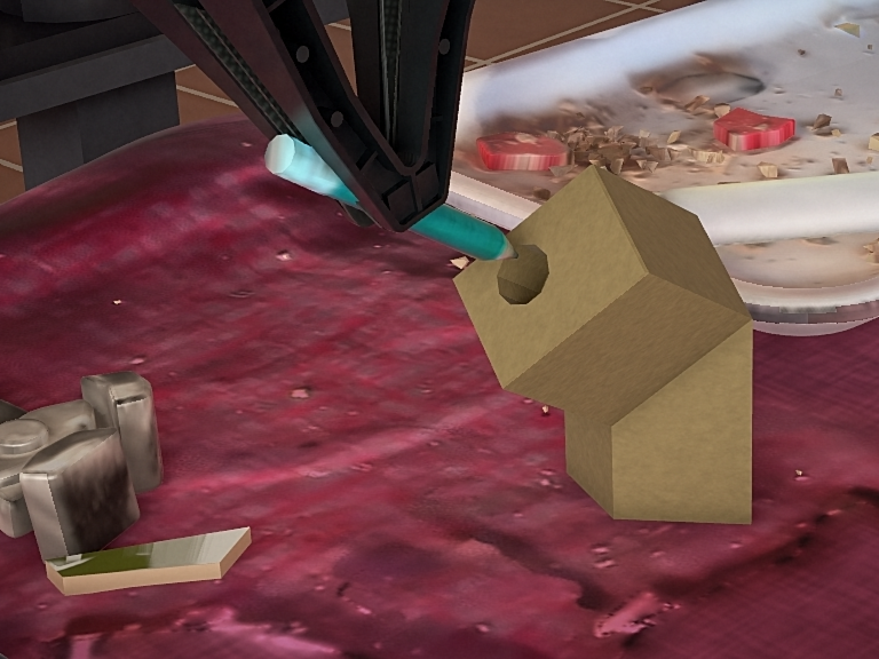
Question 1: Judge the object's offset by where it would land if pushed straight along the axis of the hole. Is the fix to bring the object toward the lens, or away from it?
Toward the lens, 3 mm.
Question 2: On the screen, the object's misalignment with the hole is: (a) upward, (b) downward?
(a) upward
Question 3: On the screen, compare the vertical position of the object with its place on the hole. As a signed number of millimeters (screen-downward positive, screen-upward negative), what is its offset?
-3 mm
